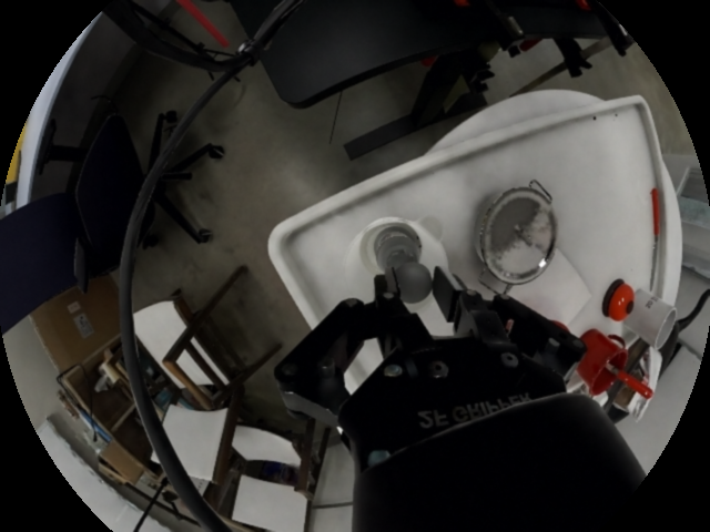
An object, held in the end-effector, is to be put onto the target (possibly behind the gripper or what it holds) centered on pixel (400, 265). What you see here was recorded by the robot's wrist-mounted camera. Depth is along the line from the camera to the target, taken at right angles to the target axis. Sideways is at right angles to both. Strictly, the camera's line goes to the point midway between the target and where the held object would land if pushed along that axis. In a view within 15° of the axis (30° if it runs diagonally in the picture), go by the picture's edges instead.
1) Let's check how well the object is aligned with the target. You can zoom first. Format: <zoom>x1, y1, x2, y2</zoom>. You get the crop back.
<zoom>340, 210, 460, 330</zoom>
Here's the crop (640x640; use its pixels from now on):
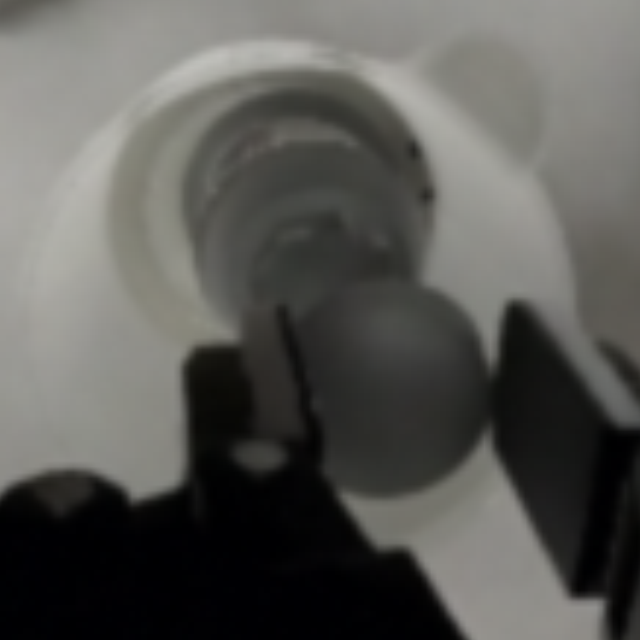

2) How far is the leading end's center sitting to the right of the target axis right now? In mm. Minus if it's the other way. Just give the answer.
+3.3

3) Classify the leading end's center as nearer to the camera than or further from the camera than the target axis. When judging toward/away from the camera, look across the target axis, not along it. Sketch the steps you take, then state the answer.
Leading end at (380, 381), target at (325, 296)
Gap along the axis ≈ 25.2 mm
Pushed straight on, it lands at (358, 323)
Its miss has a component of 37.3 px further from the camera
Scale that way ≈ 6.23 px/mm
Offset = 37.3 / 6.23 = 6.0 mm
Answer: Further

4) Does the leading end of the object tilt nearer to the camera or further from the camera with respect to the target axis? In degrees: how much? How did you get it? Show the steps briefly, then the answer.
If it were straight, the object would be seen about 22° from end-on
It's seen about 29° from end-on
Its rear end leans 29 - 22 = 7° further from the camera, so its leading end points nearer to the camera
Answer: 7° nearer

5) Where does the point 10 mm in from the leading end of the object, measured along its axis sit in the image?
(394, 416)

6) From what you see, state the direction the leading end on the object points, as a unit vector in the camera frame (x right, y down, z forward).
[0.02, -0.39, 0.92]
